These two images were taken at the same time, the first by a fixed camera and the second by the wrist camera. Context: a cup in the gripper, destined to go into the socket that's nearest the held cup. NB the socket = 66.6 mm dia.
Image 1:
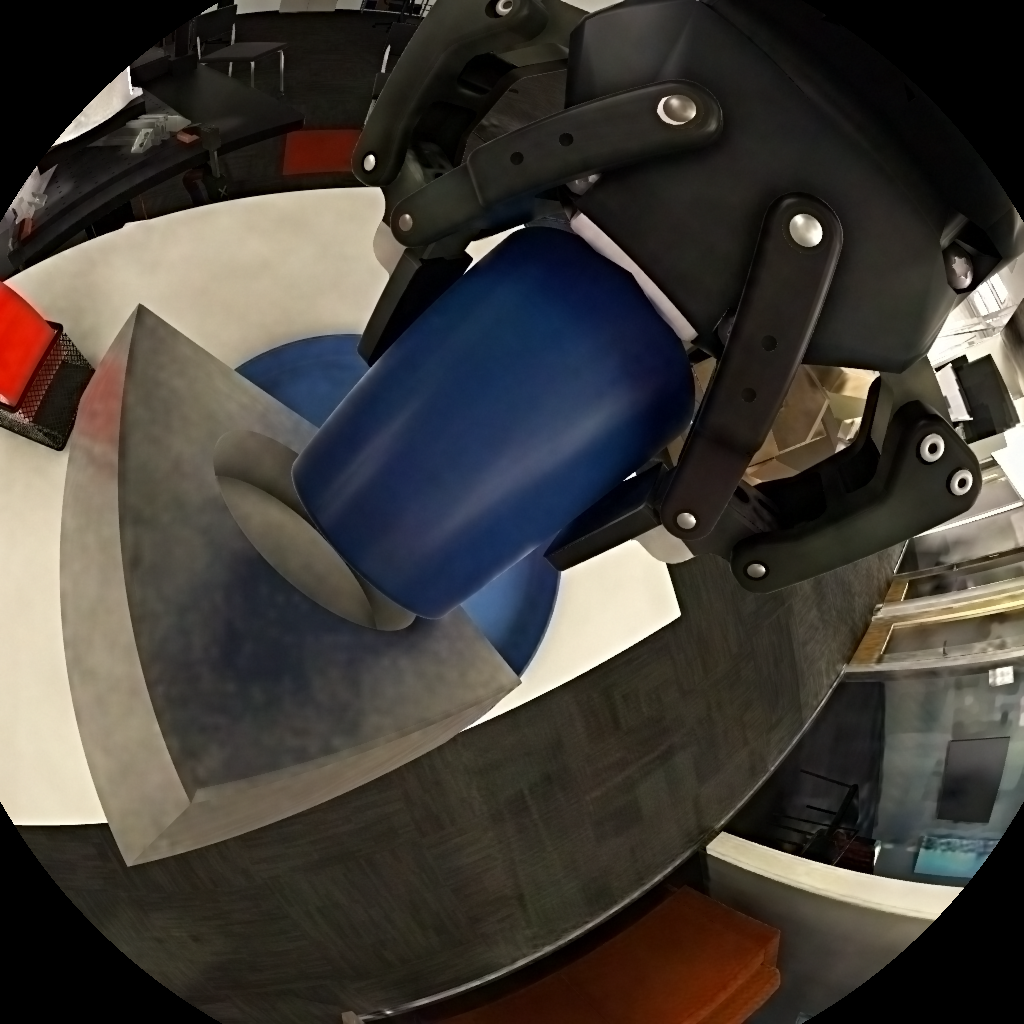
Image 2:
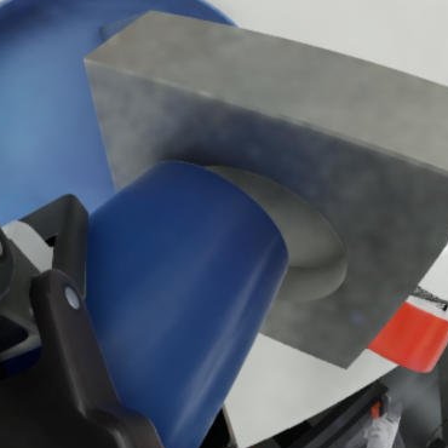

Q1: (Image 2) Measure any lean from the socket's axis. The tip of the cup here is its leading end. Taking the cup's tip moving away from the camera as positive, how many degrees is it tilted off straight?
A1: -3°

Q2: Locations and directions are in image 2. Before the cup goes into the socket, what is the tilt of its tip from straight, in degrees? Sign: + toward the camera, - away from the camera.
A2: +3°

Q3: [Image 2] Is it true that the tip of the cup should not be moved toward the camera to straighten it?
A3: Yes

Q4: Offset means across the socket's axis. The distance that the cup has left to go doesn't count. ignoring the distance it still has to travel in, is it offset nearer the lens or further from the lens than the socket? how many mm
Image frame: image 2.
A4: nearer the lens, 1.0 mm

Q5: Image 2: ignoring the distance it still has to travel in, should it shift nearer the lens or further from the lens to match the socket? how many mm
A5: further from the lens, 1.0 mm

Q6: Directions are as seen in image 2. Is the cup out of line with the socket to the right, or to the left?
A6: left

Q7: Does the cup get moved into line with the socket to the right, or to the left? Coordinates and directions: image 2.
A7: right

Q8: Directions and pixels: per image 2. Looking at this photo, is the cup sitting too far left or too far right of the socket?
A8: It's sitting too far left.

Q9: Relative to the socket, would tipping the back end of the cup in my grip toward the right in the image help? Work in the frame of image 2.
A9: Yes

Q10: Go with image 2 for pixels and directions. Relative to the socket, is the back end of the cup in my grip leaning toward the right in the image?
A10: No

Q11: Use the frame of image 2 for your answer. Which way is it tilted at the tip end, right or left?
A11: right
